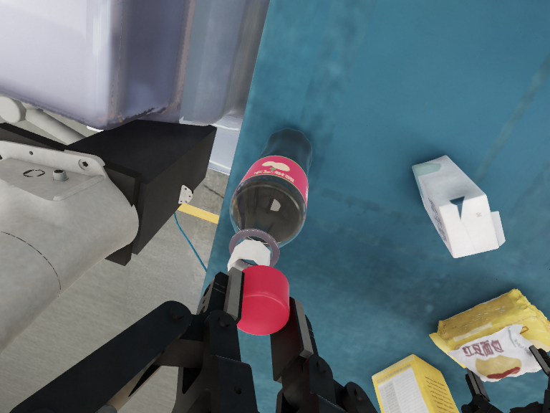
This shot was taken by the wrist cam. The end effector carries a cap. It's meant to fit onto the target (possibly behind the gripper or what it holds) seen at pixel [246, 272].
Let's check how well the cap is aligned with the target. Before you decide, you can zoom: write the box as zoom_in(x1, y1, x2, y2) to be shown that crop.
zoom_in(200, 200, 340, 340)
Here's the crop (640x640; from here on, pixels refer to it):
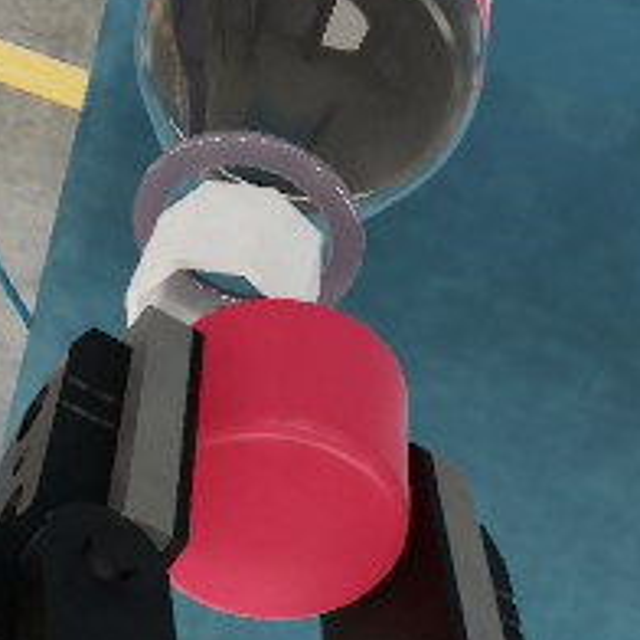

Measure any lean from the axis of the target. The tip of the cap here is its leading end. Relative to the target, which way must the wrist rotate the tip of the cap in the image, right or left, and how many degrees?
Right, 7 degrees

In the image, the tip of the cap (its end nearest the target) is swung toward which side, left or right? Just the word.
left

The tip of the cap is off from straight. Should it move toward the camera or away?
toward

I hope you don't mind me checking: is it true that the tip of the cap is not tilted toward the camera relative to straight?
Yes

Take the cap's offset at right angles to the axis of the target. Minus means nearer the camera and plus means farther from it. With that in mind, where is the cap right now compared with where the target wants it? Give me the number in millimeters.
-7.1 mm

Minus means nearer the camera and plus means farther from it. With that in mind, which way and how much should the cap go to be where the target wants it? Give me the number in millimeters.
+7.1 mm
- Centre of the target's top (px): [212, 332]
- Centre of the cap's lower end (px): [281, 398]
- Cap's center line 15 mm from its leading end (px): [272, 493]
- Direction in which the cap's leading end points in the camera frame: [0.03, -0.47, 0.88]
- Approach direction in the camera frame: [0.15, -0.47, 0.87]
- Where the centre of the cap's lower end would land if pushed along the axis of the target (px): [302, 317]
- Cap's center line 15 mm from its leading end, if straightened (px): [256, 493]
